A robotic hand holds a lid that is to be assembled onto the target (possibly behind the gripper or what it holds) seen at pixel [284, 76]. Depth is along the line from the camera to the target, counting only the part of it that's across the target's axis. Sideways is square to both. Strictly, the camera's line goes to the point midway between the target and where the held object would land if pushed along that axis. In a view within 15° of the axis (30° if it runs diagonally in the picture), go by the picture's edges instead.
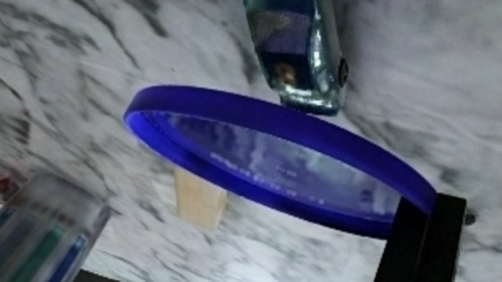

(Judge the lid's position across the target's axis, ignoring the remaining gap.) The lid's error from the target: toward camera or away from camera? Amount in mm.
Away from camera, 2.1 mm.
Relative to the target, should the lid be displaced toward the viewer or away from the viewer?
Toward the viewer
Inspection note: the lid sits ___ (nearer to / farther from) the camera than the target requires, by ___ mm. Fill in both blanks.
Farther from, 2.1 mm
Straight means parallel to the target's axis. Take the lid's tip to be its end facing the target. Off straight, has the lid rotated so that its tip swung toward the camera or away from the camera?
Toward the camera
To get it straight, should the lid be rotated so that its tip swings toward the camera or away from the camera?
Away from the camera
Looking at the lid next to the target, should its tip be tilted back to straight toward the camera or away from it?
Its tip should be tilted back away from the camera.
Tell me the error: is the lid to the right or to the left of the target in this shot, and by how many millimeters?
To the right, 11.7 millimeters
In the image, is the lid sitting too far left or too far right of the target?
Right
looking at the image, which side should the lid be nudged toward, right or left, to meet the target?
left
